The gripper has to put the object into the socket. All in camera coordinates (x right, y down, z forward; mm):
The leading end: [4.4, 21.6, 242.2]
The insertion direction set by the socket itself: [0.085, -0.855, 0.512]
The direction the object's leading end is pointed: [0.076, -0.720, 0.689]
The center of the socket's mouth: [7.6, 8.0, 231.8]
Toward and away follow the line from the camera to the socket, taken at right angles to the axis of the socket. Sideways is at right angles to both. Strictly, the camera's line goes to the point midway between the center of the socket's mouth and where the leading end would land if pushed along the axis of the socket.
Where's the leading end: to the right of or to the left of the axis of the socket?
left
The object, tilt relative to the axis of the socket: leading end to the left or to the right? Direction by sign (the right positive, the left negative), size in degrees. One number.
0
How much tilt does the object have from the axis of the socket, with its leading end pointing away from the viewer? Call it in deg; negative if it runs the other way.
13
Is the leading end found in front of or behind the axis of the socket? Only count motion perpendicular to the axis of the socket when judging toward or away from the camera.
behind
